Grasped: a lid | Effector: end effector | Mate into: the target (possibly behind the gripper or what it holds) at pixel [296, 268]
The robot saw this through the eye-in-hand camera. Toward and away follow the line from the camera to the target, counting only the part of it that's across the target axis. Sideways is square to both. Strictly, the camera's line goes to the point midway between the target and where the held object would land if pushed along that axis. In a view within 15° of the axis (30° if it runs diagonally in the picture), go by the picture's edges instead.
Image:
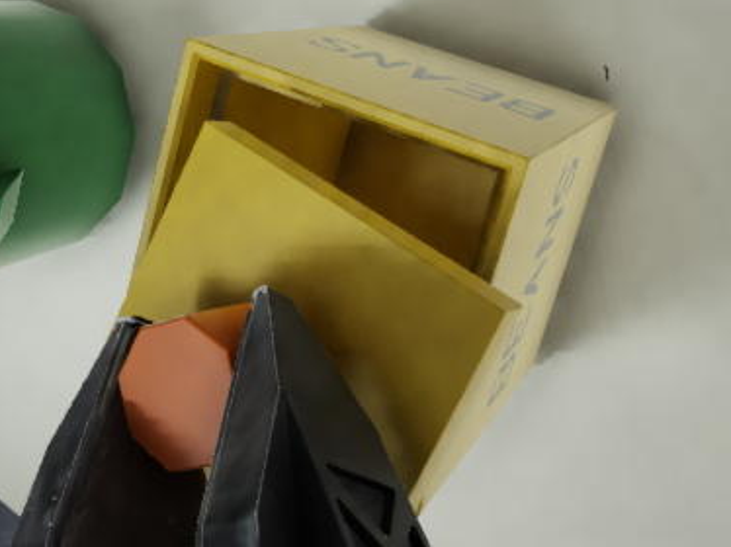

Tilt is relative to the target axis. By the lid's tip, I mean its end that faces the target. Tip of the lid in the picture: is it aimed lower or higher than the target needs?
lower
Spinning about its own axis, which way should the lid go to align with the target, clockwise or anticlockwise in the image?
It should go anticlockwise.
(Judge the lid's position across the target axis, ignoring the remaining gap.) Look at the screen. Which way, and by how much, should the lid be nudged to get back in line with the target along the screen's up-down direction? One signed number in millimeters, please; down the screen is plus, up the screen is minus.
-10.0 mm
